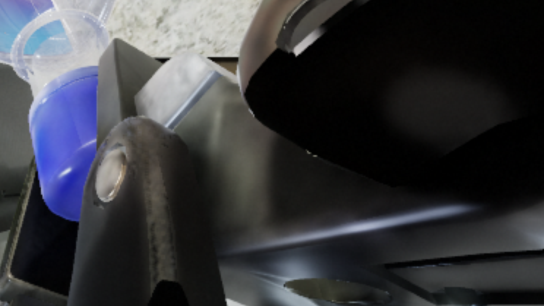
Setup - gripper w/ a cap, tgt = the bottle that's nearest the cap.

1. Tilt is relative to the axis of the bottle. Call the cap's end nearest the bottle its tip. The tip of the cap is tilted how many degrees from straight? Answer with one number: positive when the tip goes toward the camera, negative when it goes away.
-10°
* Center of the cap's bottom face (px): (85, 111)
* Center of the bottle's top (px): (80, 96)
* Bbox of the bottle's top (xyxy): [35, 63, 120, 123]
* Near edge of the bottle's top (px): (68, 67)
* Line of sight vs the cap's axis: 46°
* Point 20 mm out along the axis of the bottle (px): (104, 158)
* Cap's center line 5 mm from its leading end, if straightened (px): (91, 126)
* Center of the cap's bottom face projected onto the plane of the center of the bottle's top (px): (79, 97)
